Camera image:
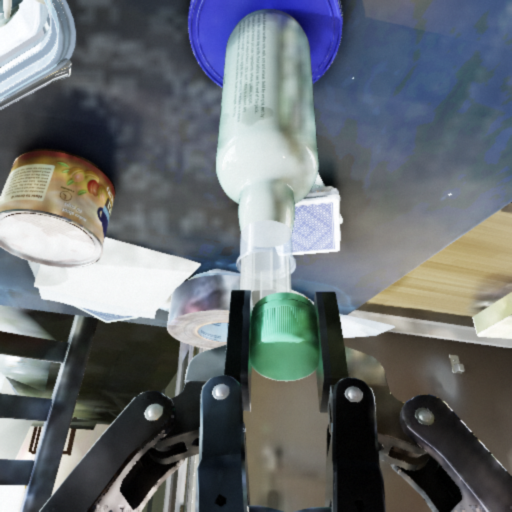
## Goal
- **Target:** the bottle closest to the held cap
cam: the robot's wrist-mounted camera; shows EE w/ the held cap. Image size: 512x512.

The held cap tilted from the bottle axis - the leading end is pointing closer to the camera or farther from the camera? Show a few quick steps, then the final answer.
If it were straight, the held cap would be seen about 68° from end-on
It's seen about 46° from end-on
Its back end leans 68 - 46 = 22° closer to the camera, so its leading end points farther from the camera
Final answer: farther

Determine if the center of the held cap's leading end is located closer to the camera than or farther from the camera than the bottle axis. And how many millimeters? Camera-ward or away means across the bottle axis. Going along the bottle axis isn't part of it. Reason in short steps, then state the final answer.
Leading end at x=284, y=315, bottle at x=266, y=299
Gap along the axis ≈ 7.2 mm
Pushed straight on, it lands at x=283, y=298
Its miss has a component of 0.9 px closer to the camera
Scale that way ≈ 1.05 px/mm
Offset = 0.9 / 1.05 = 0.9 mm
Final answer: closer, 0.9 mm

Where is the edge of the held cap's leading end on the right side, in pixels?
x=317, y=315

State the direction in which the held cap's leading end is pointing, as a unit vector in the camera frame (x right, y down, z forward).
[0.03, -0.62, 0.78]
